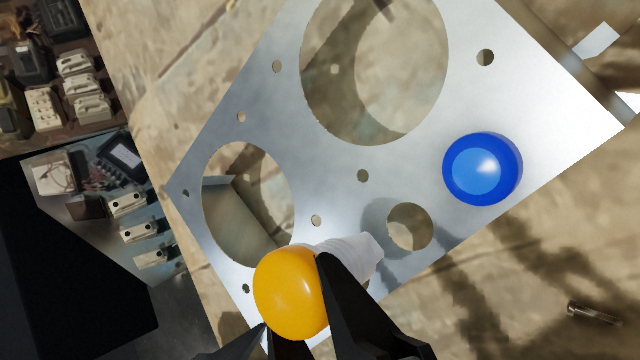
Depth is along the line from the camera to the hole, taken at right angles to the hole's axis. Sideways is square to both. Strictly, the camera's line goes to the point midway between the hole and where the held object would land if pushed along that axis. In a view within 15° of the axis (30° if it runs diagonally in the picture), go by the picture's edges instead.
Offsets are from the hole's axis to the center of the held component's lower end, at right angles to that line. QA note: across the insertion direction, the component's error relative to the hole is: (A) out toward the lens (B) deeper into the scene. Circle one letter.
B

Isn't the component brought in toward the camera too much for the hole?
No
